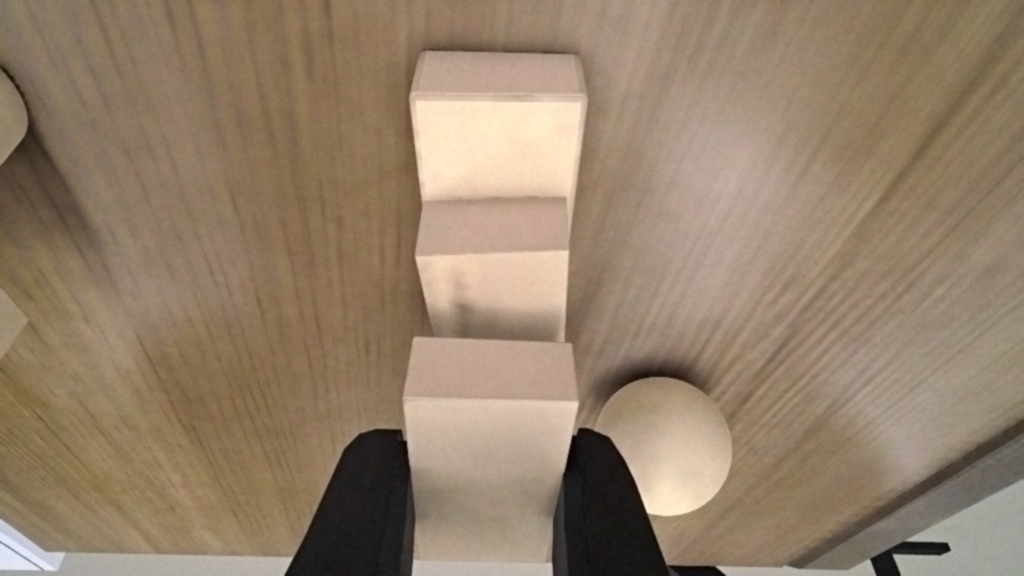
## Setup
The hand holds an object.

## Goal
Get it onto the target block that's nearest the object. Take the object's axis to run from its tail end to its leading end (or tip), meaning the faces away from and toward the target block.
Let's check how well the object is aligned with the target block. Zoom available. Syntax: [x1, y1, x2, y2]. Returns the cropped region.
[350, 176, 750, 576]
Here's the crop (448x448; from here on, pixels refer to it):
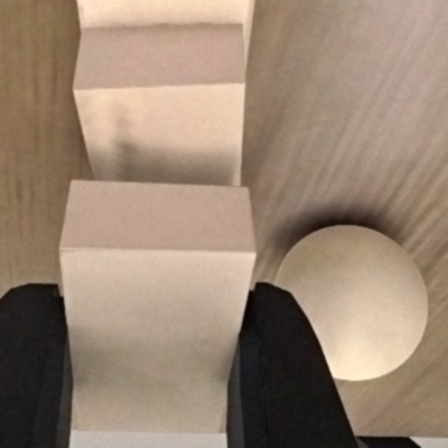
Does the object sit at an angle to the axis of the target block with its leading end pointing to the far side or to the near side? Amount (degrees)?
far side, 8 deg
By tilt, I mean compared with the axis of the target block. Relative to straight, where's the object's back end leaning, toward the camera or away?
It's leaning toward the camera.
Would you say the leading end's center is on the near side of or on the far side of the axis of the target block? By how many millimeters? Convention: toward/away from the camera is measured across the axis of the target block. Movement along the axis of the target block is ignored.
far side, 13 mm
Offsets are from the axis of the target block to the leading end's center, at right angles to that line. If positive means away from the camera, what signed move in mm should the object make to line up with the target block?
-13 mm
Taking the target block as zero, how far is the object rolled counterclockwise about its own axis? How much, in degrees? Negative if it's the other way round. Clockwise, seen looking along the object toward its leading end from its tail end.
-6
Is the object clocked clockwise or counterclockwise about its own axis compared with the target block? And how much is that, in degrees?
clockwise, 6 deg
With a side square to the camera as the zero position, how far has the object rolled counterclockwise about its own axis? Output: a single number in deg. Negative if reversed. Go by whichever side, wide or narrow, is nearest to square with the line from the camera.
-1
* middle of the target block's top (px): (167, 193)
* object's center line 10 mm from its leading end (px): (153, 336)
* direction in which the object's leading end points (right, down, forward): [-0.01, -0.66, 0.75]
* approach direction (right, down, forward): [-0.02, -0.76, 0.64]
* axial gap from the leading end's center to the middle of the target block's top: 14 mm
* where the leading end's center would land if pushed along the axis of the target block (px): (154, 229)
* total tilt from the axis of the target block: 9 deg
